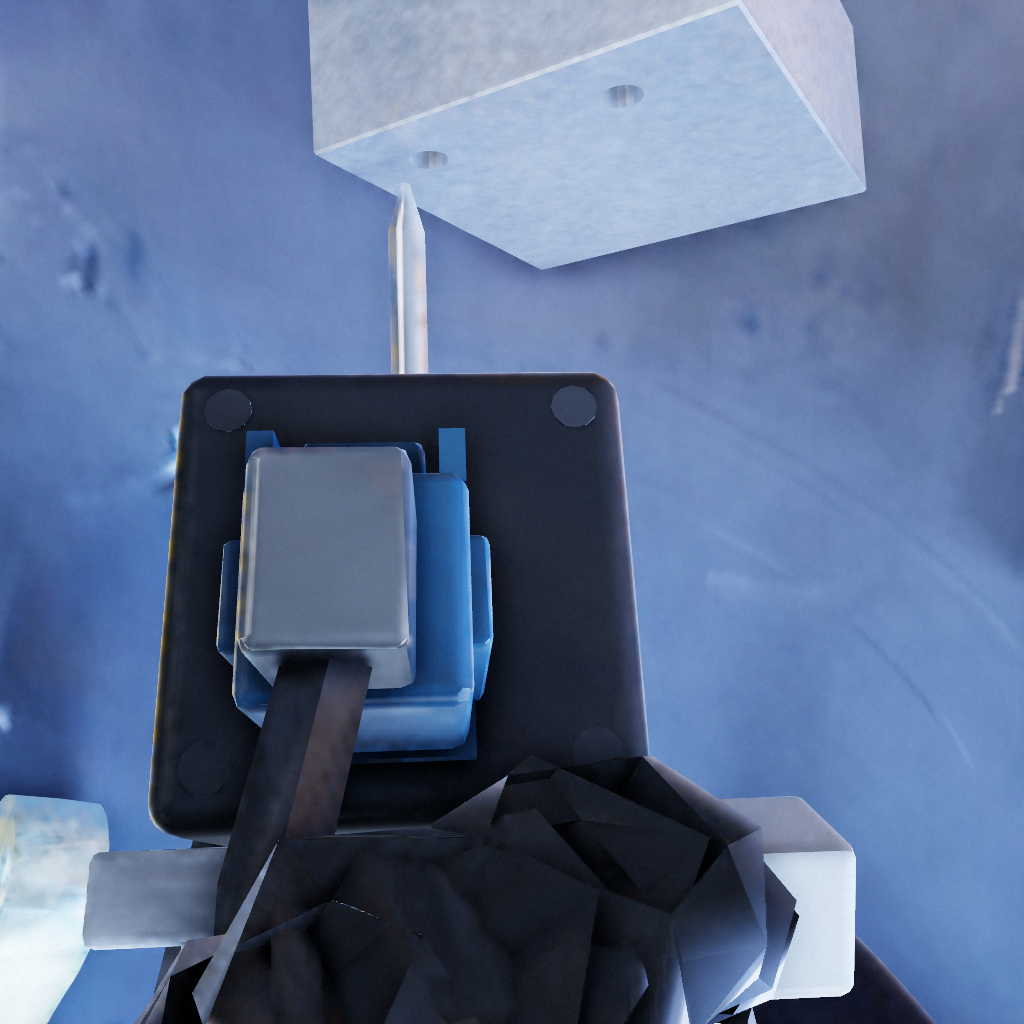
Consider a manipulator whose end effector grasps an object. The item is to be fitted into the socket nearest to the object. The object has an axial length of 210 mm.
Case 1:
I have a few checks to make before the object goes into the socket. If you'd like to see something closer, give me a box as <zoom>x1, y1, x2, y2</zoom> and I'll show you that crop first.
<zoom>270, 100, 510, 340</zoom>
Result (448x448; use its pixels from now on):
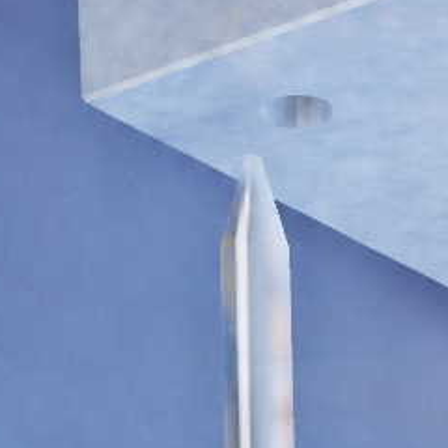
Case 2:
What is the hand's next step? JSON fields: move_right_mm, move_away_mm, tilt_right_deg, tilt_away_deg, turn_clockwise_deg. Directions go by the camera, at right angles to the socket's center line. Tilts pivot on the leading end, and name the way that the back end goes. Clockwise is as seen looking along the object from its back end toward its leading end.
{"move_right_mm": 4.1, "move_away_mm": 3.4, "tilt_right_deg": 1, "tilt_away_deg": -2, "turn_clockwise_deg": 0}
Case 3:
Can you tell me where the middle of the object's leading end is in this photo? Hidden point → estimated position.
x=252, y=157
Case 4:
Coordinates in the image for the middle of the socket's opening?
x=296, y=112
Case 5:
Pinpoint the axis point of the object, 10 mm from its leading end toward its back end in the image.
x=254, y=270
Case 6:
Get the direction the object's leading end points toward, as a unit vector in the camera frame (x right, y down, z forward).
[-0.02, -1.00, 0.04]
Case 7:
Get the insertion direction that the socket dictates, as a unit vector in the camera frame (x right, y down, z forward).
[-0.05, -1.00, 0.08]
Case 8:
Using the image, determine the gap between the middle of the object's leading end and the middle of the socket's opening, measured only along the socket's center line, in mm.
5.5
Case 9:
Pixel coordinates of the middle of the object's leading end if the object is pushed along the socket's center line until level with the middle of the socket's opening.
x=249, y=96
